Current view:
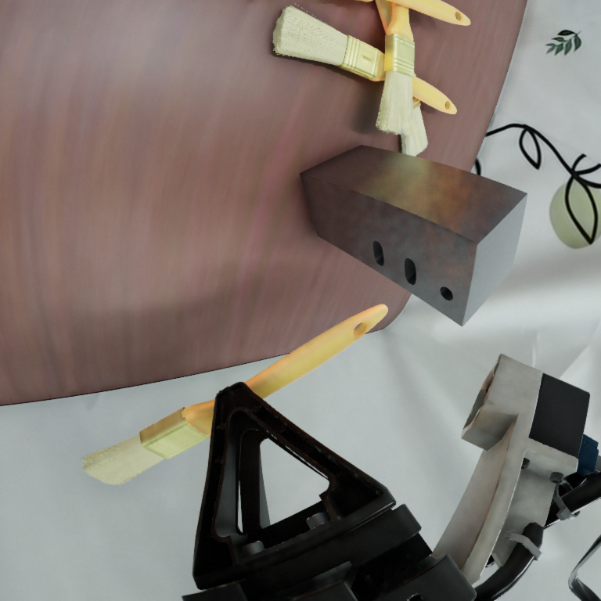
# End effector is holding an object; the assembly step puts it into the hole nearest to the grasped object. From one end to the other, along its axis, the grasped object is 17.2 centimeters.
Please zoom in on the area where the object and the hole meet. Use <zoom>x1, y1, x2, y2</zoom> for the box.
<zoom>270, 250, 460, 440</zoom>
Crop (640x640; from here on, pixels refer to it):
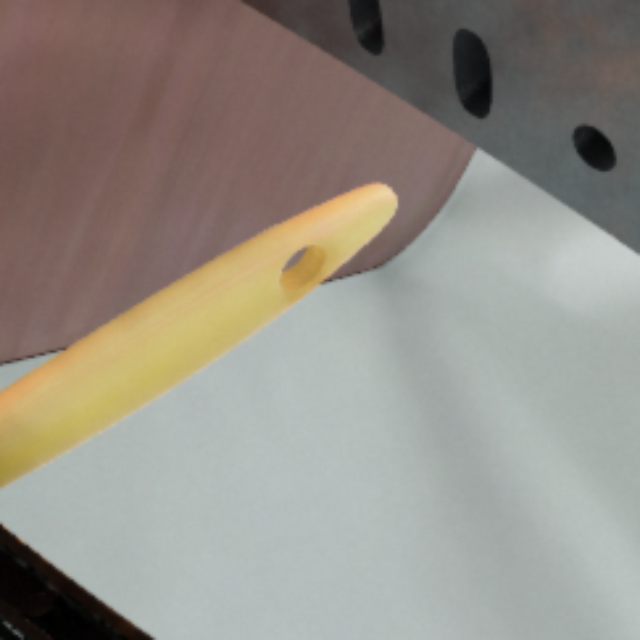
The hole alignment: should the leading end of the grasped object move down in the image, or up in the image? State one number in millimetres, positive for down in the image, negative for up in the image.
-6
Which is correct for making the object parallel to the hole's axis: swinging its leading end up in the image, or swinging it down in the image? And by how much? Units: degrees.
up, 5°
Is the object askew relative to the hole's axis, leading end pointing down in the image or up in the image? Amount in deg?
down, 5°
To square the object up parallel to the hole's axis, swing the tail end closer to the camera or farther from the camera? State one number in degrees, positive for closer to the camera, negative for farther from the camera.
5
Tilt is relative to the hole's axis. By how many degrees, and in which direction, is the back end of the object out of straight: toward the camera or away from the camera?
5°, away from the camera
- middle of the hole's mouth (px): [472, 74]
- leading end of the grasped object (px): [393, 194]
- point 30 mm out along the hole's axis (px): [331, 187]
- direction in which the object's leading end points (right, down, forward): [0.85, -0.51, 0.14]
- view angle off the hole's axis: 56°
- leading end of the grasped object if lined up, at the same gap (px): [367, 158]
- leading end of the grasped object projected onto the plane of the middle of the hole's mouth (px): [496, 108]
